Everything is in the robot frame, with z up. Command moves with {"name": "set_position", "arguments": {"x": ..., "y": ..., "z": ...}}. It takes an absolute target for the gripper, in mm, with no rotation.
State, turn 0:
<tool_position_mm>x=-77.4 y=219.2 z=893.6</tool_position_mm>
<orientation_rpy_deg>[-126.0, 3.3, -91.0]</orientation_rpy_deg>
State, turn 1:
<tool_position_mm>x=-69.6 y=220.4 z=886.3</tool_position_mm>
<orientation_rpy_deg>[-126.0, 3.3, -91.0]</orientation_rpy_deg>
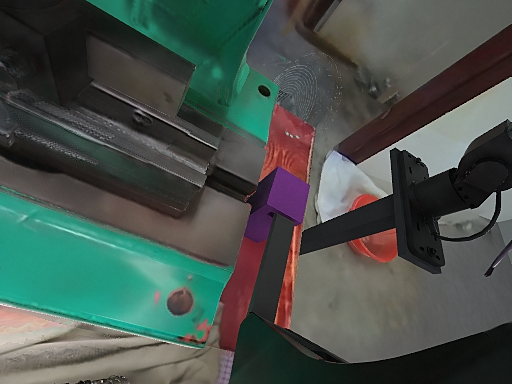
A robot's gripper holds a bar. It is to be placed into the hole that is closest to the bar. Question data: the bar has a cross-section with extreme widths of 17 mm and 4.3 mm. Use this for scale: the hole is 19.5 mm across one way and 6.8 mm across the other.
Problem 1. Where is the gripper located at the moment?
x=-69.6 y=220.4 z=886.3

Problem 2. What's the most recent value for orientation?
[-126.0, 3.3, -91.0]

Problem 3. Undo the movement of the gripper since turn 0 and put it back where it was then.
{"name": "set_position", "arguments": {"x": -77.4, "y": 219.2, "z": 893.6}}

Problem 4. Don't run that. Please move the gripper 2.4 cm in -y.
{"name": "set_position", "arguments": {"x": -69.6, "y": 196.4, "z": 886.3}}
